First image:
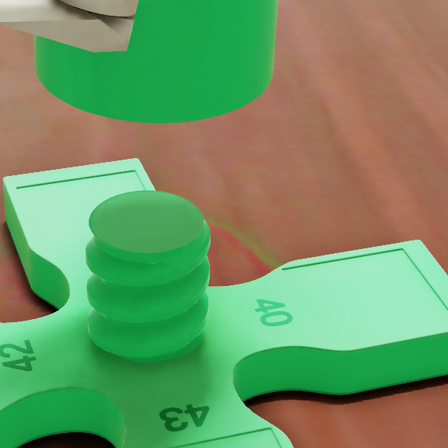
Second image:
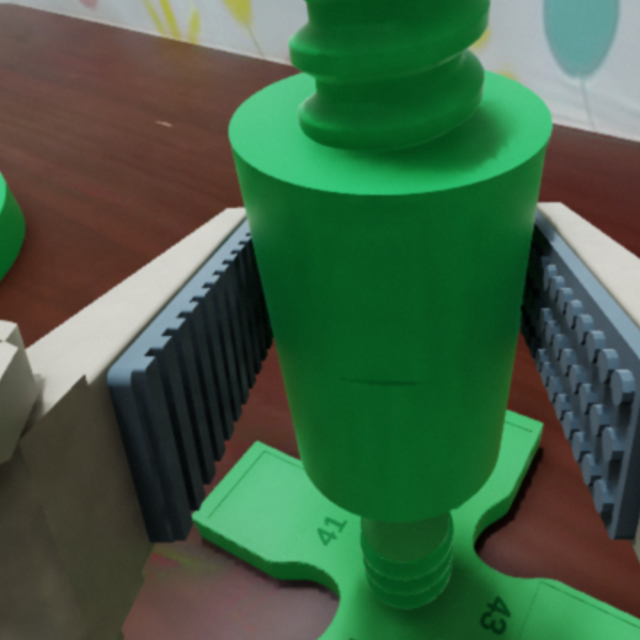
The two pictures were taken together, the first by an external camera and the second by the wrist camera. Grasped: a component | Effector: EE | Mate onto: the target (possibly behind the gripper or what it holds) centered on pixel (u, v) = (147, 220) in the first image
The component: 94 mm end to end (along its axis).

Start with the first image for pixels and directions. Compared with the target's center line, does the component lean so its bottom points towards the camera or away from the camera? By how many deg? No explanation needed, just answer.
0°
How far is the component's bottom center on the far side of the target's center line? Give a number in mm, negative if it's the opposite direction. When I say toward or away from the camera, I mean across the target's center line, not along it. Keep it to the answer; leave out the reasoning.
1.3
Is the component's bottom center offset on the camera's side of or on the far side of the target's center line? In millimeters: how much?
Far side, 1.3 mm
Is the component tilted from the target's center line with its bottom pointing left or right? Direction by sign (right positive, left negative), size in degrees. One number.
-1
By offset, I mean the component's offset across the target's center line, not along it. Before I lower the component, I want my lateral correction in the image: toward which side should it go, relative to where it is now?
The left.
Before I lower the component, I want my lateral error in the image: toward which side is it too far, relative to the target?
The right.
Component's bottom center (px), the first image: [154, 63]
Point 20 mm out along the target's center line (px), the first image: [146, 127]
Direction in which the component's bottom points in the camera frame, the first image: [-0.05, 0.83, 0.55]
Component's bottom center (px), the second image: [399, 432]
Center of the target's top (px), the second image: [404, 519]
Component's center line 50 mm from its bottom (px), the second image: [393, 225]
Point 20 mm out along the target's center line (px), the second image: [401, 473]
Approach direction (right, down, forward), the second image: [0.04, 0.71, 0.70]
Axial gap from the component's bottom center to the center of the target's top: 32.2 mm
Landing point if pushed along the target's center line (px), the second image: [404, 512]
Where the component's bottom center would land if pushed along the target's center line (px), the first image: [154, 216]
